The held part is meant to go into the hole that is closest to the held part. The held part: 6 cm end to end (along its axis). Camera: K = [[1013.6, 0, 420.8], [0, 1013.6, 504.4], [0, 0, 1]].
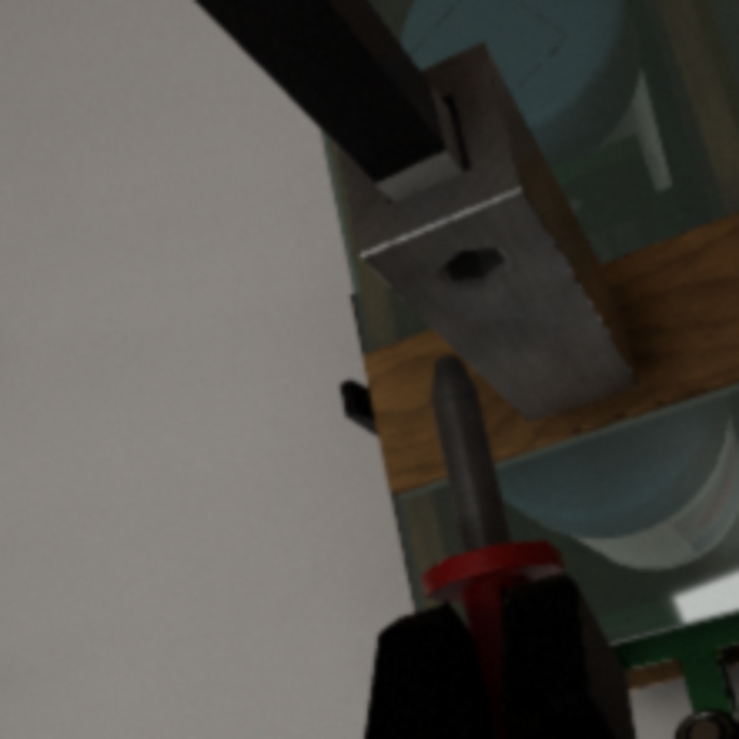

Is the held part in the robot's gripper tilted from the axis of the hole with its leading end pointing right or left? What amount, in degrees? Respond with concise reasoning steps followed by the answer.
Leading end at (446, 359)
30 mm back along its center line: (495, 584)
If it were straight, that would be at (497, 583)
The difference has a component of 2.0 px left
At about 8.36 px/mm, that's 2.0 / 8.36 = 0.2 mm
Its rear end leans asin(0.2 / 30) = 0° that way
Final answer: 0 degrees

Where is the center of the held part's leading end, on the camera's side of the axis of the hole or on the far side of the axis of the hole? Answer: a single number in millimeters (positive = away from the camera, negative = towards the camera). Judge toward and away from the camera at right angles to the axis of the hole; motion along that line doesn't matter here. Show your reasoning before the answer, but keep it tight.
Leading end at (446, 359), hole at (474, 268)
Gap along the axis ≈ 6.5 mm
Pushed straight in, it lands at (436, 315)
Its miss has a component of 35.9 px away from the camera
Scale that way ≈ 3.84 px/mm
Offset = 35.9 / 3.84 = 9.3 mm
Final answer: +9.3

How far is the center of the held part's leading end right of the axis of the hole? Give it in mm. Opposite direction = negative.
-6.0
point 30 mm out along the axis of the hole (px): (531, 500)
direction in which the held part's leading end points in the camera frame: [-0.19, -0.94, 0.28]
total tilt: 1 degree
